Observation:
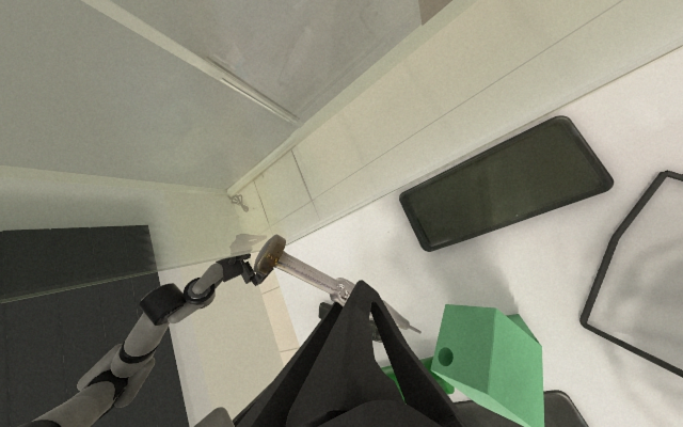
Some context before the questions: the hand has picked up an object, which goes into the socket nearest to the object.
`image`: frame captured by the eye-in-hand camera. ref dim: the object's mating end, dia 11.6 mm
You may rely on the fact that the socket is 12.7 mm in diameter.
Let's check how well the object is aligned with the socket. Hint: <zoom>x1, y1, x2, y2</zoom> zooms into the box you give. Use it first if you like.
<zoom>370, 280, 500, 410</zoom>
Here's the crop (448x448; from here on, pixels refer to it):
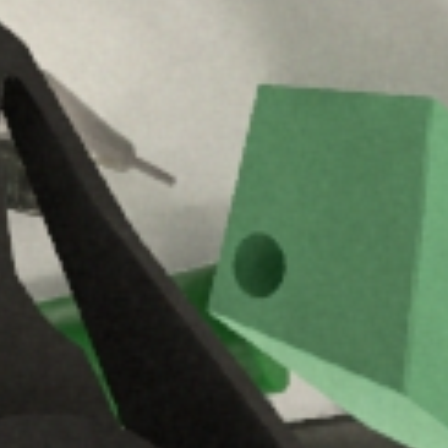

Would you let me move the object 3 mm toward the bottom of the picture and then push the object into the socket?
No. Tilt the object's back end 6° toward the top of the picture and 16° away from the viewer, pivoting on its leading end. Then make that move, and guide it straight in.
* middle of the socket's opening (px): (258, 264)
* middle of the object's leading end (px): (170, 180)
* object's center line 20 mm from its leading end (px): (115, 151)
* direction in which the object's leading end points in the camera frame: [0.72, 0.54, 0.43]
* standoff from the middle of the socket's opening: 29 mm
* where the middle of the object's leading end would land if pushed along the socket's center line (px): (265, 251)
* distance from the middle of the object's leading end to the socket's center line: 3 mm
